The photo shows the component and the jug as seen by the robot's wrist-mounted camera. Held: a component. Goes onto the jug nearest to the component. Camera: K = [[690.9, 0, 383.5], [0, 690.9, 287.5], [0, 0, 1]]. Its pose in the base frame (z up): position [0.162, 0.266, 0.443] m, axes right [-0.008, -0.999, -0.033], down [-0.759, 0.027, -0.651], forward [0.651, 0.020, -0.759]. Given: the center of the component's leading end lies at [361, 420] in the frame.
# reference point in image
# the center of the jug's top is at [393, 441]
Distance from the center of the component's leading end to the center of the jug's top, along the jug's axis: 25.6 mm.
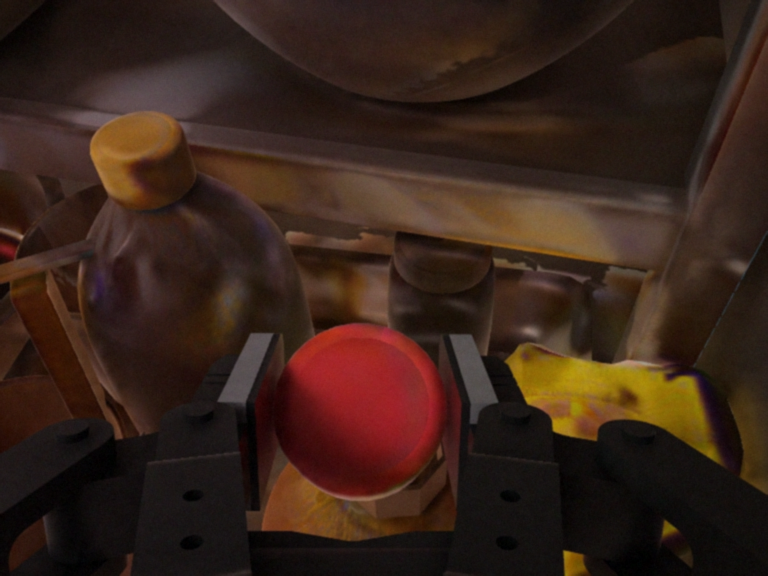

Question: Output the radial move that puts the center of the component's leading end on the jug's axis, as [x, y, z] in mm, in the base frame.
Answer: [8.2, -6.9, 0.0]
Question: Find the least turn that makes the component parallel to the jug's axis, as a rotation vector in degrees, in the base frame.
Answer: [-4, 21, 0]
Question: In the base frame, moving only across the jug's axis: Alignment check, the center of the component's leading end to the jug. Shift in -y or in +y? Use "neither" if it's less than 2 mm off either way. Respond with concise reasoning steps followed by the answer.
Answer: Move right ≈ 7.5 mm, along [0.07, -1.00, 0.00]
Move away from the camera ≈ 7.7 mm, along [1.00, 0.07, 0.00]
y: 7.5 × -1.0 + 7.7 × 0.07 = -7.0 mm
Answer: -y
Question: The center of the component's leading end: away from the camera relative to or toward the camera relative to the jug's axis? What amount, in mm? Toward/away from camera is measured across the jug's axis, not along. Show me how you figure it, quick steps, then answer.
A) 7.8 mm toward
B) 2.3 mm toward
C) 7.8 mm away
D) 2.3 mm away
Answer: Bottom at [361, 420], jug at [393, 441]
Gap along the axis ≈ 25.6 mm
Pushed straight on, it lands at [366, 470]
Its miss has a component of 27.0 px toward the camera
Scale that way ≈ 3.48 px/mm
Offset = 27.0 / 3.48 = 7.8 mm
Answer: A
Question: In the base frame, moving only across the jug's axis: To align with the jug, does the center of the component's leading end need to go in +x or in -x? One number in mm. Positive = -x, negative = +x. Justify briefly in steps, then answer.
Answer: Move right ≈ 7.5 mm, along [0.07, -1.00, 0.00]
Move away from the camera ≈ 7.7 mm, along [1.00, 0.07, 0.00]
x: 7.5 × 0.07 + 7.7 × 1.0 = 8.2 mm
Answer: -8.2
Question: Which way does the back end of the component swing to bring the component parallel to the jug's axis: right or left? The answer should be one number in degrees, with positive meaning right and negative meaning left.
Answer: -2
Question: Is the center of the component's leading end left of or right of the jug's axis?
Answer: Left
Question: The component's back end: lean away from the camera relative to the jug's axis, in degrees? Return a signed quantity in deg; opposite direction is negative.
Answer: -22
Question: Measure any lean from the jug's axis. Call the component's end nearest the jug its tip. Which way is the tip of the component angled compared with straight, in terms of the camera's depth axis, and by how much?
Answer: Away from the camera, 22°
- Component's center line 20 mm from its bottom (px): [361, 406]
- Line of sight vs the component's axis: 8°
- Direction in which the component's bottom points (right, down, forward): [-0.03, 0.33, 0.94]
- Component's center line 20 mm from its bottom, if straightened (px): [355, 372]
